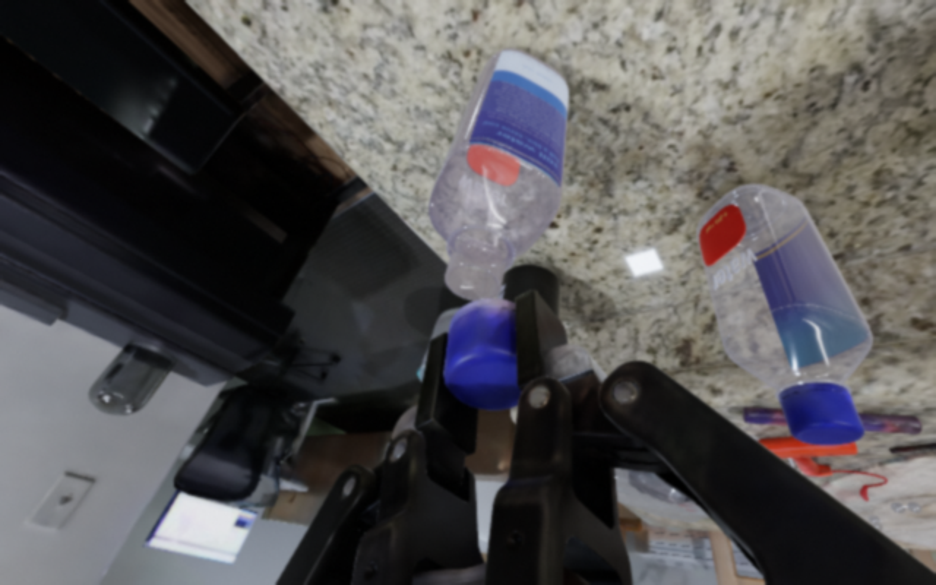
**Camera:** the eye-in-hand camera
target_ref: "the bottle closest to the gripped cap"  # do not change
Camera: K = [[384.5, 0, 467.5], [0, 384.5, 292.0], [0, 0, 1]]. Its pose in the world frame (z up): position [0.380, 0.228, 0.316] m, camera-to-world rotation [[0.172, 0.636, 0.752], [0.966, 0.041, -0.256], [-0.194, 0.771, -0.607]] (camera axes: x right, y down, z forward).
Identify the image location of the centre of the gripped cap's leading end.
[492, 331]
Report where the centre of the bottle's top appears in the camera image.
[472, 283]
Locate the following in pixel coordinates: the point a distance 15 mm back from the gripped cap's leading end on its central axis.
[491, 364]
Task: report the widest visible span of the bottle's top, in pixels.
58 px
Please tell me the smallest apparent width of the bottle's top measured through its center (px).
36 px
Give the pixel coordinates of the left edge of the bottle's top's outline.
[444, 276]
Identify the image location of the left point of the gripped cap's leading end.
[449, 325]
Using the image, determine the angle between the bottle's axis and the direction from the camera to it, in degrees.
51.1°
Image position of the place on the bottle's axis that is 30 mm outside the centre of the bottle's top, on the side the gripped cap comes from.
[458, 341]
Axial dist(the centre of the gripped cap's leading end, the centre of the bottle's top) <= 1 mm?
No
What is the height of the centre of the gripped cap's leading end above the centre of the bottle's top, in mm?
32.0 mm
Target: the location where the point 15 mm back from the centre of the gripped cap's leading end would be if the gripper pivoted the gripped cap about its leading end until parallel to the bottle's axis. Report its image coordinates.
[485, 369]
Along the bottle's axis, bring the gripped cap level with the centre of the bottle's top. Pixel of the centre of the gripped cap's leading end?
[504, 265]
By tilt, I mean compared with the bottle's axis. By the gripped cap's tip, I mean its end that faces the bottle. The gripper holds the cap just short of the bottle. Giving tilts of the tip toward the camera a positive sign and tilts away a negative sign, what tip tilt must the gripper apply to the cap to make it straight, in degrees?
+14.5°
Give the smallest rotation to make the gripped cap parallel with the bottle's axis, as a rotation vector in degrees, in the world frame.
[9, 12, 0]
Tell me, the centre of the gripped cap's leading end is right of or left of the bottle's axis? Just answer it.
Right
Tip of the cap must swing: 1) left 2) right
2
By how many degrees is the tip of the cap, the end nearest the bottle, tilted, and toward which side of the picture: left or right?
5.6° to the left
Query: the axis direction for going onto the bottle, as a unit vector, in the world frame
[0.00, 0.00, -1.00]
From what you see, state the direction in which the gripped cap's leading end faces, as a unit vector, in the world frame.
[0.21, -0.16, -0.96]
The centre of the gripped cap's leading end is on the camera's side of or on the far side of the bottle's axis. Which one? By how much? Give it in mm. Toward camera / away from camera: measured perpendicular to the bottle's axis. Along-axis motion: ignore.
Camera's side, 15.3 mm
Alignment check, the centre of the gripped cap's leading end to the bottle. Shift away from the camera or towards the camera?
Away
